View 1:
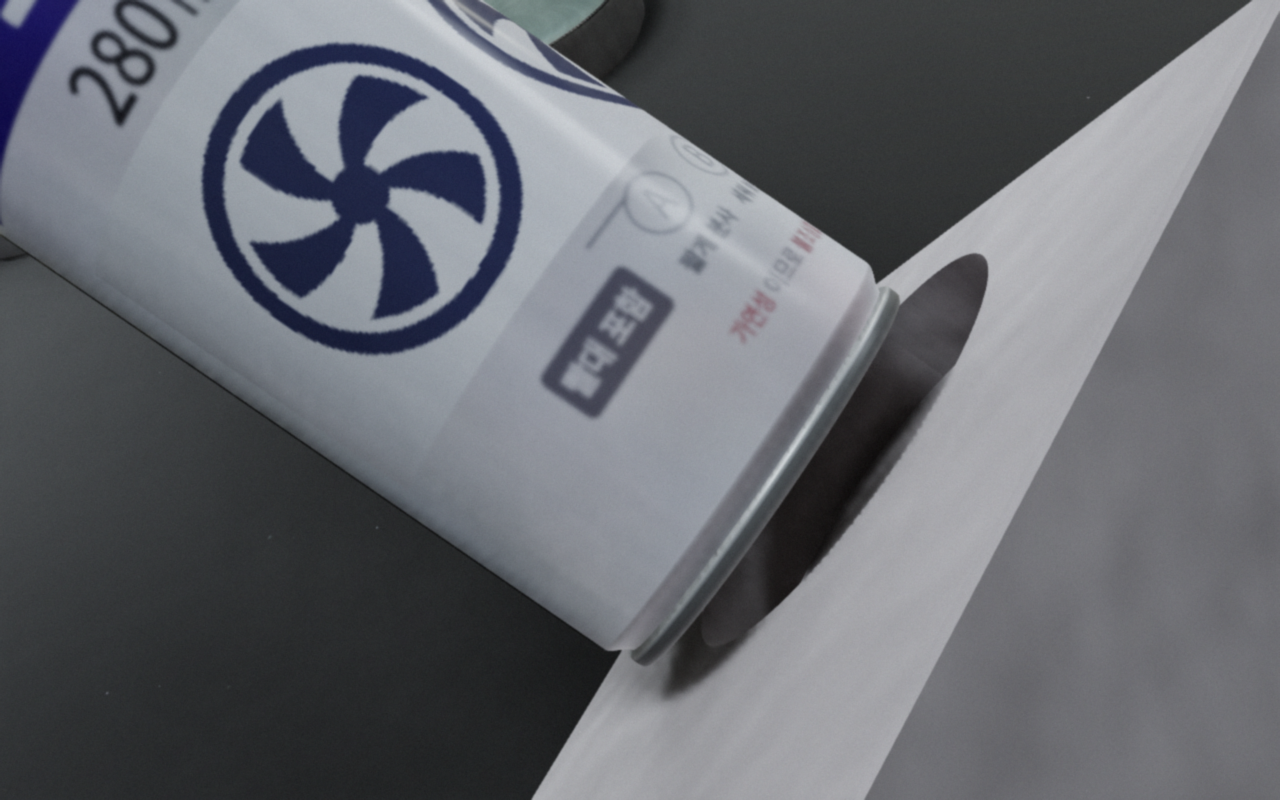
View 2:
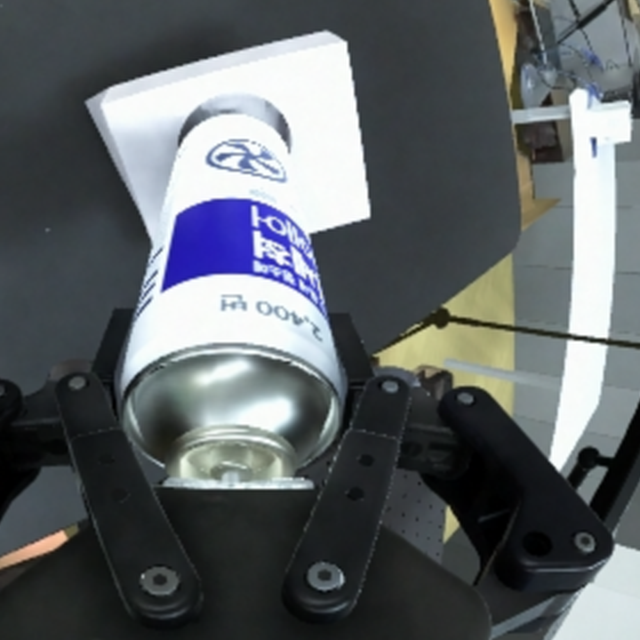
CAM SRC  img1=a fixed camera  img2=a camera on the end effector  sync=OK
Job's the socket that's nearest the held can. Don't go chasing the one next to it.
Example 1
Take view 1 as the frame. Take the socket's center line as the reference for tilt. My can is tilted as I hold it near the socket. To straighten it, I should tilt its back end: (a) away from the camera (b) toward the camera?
b
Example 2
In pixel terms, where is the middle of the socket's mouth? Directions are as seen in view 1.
(838, 447)
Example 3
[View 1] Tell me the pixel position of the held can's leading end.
(772, 481)
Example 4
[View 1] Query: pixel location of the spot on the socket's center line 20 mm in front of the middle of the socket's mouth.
(712, 359)
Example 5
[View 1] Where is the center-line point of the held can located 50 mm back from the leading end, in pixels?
(455, 265)
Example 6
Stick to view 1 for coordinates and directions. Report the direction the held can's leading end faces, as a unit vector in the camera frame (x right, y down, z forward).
[0.83, 0.56, -0.01]
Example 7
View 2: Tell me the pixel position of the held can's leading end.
(233, 165)
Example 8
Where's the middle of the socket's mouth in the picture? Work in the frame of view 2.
(235, 147)
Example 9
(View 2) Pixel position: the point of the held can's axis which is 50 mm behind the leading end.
(232, 209)
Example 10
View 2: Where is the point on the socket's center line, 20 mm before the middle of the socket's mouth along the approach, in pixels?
(239, 161)
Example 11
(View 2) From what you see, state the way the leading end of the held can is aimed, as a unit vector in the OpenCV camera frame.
[-0.03, -0.51, 0.86]
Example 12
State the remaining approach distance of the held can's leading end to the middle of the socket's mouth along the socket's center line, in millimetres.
4.5 mm
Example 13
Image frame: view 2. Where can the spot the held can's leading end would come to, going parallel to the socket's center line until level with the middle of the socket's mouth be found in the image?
(232, 161)
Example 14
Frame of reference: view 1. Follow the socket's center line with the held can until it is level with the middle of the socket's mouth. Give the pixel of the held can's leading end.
(799, 500)
